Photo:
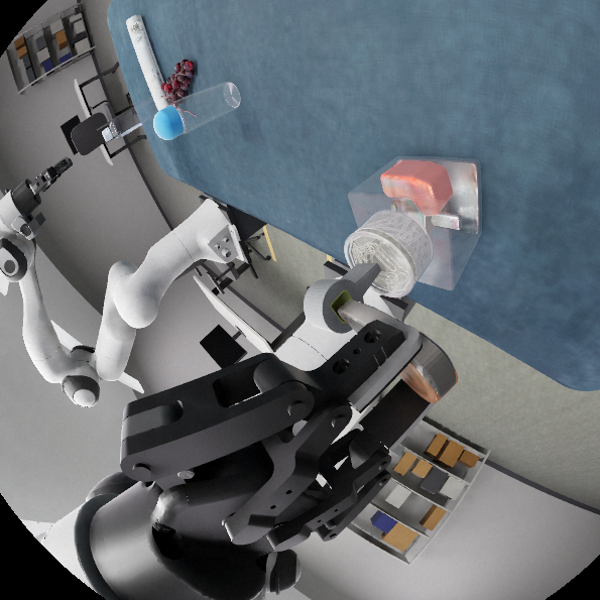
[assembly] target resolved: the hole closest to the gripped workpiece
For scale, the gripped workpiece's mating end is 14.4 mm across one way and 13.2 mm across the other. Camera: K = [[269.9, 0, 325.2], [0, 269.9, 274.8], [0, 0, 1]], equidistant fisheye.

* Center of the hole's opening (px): (344, 306)
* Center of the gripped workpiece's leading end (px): (345, 306)
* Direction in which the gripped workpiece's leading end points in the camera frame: [-0.43, -0.29, 0.86]
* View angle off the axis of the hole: 40 deg
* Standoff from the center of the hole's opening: 3 mm
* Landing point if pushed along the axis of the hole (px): (341, 305)
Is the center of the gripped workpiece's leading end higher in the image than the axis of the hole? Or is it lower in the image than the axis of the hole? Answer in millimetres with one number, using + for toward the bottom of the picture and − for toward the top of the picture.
0
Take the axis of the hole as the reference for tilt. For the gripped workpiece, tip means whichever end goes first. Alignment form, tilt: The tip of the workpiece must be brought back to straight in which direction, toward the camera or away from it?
The tip must be brought back 5° toward the camera.
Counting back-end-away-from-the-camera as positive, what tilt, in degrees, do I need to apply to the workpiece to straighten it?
5 degrees
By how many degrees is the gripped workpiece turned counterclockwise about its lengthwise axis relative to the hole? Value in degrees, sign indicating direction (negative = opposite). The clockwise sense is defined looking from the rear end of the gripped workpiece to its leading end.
0
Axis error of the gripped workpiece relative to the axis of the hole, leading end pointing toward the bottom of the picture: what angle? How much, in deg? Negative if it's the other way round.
-18
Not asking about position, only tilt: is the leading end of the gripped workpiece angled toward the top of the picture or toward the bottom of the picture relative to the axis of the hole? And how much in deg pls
Up, 18 deg
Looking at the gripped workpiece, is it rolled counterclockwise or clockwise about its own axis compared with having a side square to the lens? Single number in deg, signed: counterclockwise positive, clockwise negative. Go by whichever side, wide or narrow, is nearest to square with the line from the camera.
-18
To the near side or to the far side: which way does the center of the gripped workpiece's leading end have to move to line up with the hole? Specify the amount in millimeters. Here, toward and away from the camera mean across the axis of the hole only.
Far side, 2 mm
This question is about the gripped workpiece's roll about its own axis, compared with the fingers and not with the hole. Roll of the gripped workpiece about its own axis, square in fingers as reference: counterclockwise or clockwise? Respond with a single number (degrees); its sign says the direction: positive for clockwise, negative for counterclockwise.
-2
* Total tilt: 19 deg
